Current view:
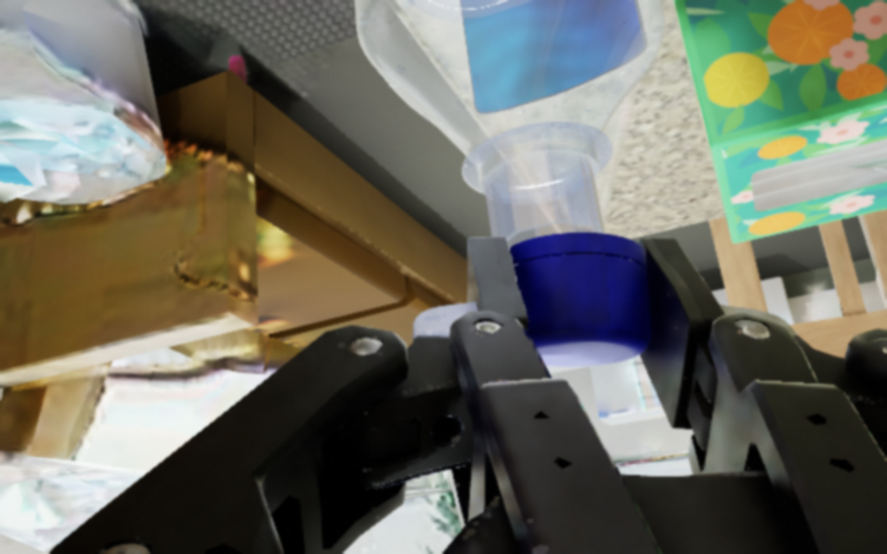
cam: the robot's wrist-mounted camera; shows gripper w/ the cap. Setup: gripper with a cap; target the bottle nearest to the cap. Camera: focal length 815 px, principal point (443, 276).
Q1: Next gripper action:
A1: Tilt the cap's tail end 7 degrees right, pivoting on its leading end. Move the cap 4.0 mm left and 2.2 mm away from the camera. Then push it straight on.
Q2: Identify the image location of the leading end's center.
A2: (572, 256)
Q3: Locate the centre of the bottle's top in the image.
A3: (549, 243)
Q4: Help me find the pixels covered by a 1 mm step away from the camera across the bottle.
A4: 1.7
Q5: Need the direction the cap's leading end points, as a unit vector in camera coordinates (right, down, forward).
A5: [0.01, -0.95, 0.30]
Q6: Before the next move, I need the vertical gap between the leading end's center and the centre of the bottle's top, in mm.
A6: 4.6 mm
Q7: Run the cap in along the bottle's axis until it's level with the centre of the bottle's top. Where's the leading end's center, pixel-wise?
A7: (568, 236)
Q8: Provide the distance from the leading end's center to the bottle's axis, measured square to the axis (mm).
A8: 4.6 mm
